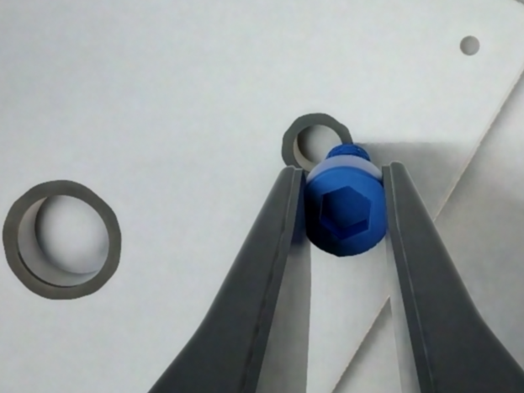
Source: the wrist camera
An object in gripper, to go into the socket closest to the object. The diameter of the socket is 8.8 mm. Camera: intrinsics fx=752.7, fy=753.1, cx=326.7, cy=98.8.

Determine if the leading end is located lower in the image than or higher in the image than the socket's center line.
lower
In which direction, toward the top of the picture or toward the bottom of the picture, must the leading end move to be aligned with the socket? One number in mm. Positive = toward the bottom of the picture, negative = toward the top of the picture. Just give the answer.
-3
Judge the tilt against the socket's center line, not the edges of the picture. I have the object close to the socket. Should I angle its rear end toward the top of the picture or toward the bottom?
Top
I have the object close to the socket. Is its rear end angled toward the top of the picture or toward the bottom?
Bottom
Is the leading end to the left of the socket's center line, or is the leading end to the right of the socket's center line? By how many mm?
5 mm right
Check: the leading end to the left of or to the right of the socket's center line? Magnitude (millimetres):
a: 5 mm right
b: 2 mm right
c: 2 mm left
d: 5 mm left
a
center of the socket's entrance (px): [317, 149]
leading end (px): [347, 166]
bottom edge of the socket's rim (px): [317, 174]
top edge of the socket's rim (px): [317, 124]
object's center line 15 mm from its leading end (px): [346, 187]
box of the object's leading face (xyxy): [323, 142, 371, 189]
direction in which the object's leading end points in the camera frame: [0.04, -0.14, 0.99]
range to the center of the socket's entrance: 13.2 cm
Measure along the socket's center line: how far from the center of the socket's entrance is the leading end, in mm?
Unclear from nearly end-on: roughly 0 to 8 mm. A look from the side would help.
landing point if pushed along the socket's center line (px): [347, 164]
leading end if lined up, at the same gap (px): [317, 150]
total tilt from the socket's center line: 2°
